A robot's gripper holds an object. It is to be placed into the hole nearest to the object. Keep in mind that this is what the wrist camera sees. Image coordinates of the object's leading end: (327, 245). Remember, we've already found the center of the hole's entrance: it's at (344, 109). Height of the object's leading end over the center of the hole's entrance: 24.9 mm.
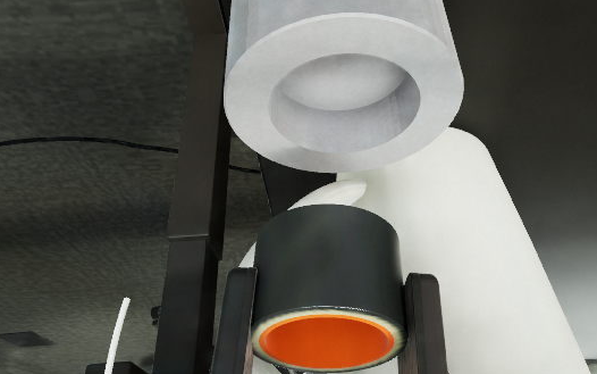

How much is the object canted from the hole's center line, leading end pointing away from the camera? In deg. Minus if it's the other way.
7
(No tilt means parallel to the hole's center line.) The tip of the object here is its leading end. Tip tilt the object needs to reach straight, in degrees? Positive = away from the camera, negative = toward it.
-7°
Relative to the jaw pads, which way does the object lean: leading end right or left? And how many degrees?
0°
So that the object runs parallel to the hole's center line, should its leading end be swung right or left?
left
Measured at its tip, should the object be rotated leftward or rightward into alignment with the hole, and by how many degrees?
Leftward, 3°
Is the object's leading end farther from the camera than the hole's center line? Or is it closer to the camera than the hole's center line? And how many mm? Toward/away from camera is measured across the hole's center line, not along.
23.1 mm farther
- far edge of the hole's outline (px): (346, 152)
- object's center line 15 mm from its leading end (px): (327, 301)
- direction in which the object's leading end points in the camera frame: [-0.01, -0.74, 0.67]
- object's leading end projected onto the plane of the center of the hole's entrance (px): (323, 163)
